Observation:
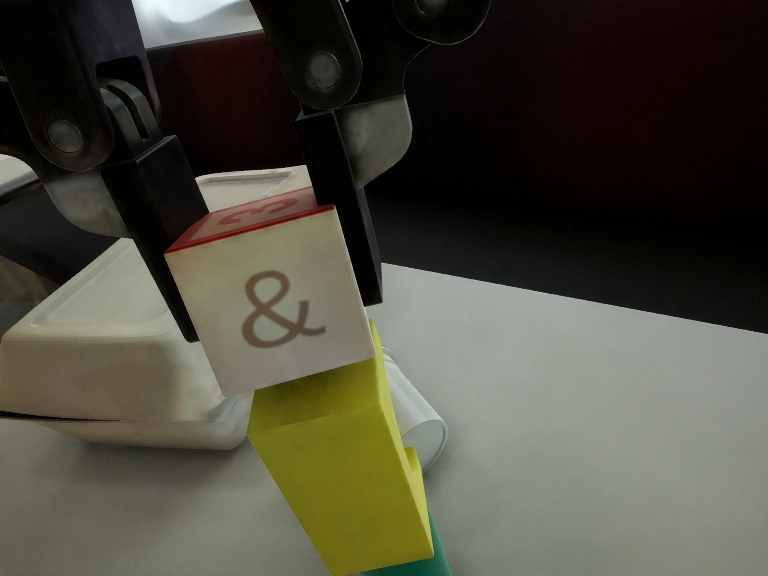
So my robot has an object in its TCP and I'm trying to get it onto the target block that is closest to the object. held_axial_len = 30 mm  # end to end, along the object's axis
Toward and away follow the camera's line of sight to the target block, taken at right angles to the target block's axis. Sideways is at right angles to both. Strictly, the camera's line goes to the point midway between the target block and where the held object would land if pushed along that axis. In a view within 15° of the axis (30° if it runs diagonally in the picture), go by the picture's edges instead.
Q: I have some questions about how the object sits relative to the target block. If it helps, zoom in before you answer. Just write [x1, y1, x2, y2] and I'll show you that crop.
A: [150, 160, 480, 490]
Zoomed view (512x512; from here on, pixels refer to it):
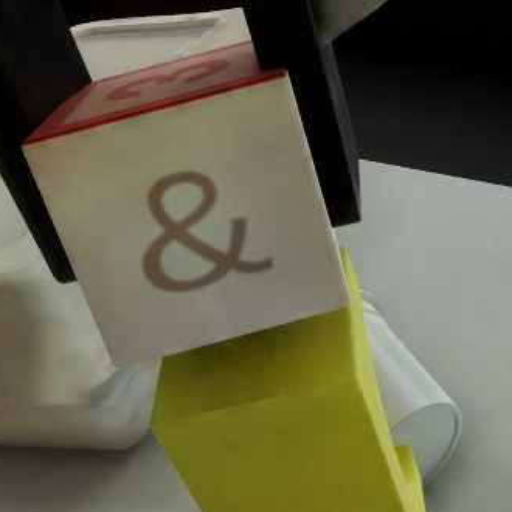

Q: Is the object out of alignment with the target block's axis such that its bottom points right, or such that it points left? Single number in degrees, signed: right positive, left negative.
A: -4

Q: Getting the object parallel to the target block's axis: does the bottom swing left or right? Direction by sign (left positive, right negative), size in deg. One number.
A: -4

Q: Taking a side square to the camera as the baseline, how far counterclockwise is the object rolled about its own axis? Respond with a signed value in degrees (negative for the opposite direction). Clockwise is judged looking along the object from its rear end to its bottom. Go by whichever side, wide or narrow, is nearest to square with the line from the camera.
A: -10

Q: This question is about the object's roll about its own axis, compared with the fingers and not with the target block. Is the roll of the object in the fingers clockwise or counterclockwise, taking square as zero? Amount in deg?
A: 8° counterclockwise

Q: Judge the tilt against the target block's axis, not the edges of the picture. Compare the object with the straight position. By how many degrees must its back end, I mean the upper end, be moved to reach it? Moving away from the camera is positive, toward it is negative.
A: -12°

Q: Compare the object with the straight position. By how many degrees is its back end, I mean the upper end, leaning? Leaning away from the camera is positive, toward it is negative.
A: +12°

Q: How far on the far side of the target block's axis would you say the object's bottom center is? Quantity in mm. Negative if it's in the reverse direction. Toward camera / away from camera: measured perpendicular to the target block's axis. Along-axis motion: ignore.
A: 0.4

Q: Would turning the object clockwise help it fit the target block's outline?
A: Yes.

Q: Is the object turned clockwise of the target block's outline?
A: No.
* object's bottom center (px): [237, 285]
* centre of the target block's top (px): [255, 326]
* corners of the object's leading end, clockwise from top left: [146, 267], [332, 217], [352, 307], [114, 372]
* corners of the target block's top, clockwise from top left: [173, 284], [346, 243], [358, 379], [145, 426]
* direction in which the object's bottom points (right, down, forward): [0.23, 0.90, 0.37]
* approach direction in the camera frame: [0.24, 0.80, 0.56]
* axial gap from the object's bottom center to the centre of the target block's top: 8.0 mm
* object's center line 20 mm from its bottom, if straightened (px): [186, 168]
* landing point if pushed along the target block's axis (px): [254, 325]
